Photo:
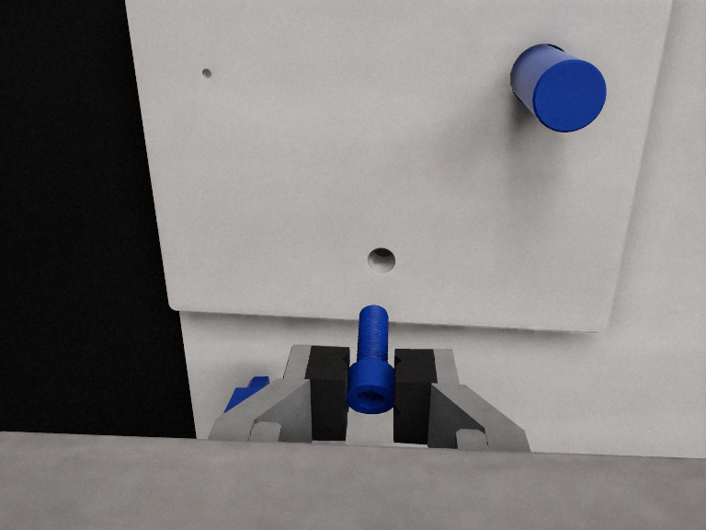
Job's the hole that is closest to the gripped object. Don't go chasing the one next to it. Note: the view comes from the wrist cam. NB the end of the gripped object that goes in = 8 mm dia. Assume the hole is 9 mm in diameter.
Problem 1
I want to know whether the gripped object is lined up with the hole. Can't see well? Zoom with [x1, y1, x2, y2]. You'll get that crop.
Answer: [270, 180, 510, 420]
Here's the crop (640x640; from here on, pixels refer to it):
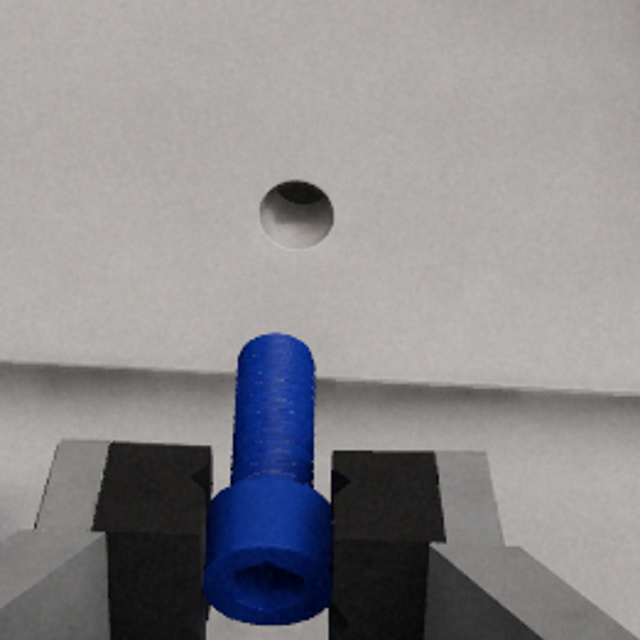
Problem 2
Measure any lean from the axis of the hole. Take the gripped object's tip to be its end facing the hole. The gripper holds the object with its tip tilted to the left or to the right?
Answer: The tip is tilted to the left.
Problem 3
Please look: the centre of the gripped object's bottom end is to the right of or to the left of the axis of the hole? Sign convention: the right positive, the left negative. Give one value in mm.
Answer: 0.4
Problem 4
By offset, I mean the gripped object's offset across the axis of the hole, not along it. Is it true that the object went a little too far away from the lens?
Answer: Yes
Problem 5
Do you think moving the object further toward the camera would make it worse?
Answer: No
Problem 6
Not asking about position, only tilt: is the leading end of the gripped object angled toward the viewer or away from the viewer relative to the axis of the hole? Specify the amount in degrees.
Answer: 18° toward
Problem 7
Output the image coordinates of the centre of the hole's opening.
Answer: (296, 216)
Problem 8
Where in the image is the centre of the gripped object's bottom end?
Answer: (276, 360)
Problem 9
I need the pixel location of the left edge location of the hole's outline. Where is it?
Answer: (259, 210)
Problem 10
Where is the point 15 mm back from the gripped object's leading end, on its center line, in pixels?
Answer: (272, 474)
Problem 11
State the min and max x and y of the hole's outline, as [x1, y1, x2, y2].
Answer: [260, 182, 332, 249]
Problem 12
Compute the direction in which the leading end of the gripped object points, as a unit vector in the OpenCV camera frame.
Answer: [0.05, -0.67, 0.74]
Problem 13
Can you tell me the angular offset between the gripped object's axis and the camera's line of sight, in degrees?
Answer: 47
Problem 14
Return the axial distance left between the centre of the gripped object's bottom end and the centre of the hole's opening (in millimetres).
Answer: 33.2
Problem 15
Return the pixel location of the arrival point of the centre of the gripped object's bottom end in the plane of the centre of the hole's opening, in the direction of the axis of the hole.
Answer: (297, 228)
